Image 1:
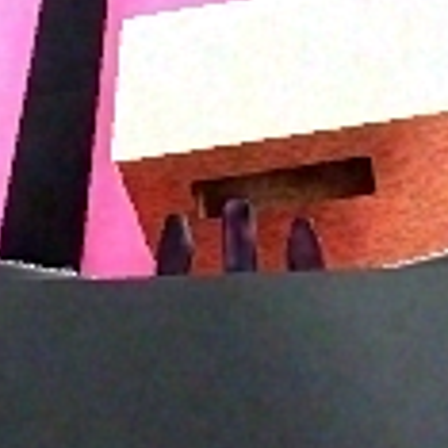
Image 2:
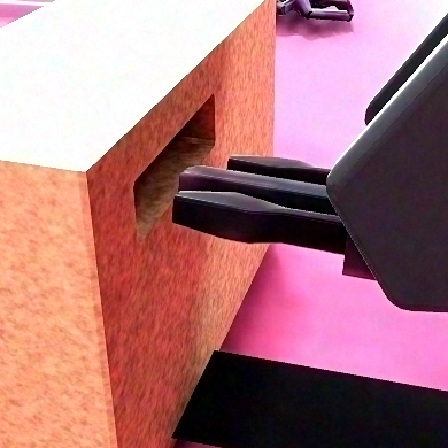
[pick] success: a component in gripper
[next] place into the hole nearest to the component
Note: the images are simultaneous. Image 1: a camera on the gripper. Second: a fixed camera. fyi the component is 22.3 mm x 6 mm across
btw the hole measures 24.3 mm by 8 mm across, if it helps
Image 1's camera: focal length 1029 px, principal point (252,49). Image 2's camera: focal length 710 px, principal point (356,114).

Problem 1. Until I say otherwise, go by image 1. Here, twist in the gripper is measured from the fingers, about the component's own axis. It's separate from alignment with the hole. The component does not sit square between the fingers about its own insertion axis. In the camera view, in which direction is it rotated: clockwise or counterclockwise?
Clockwise
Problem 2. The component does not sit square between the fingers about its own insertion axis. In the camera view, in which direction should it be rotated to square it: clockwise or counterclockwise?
Counterclockwise
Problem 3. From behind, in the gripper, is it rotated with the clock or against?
with
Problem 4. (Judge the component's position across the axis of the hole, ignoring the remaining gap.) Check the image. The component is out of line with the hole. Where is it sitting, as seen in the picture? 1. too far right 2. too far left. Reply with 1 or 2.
2
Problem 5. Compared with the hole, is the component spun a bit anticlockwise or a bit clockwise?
clockwise
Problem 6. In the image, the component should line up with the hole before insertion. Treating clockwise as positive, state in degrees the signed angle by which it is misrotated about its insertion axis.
+15°
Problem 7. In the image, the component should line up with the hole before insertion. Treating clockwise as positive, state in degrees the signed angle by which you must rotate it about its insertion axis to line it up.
-15°
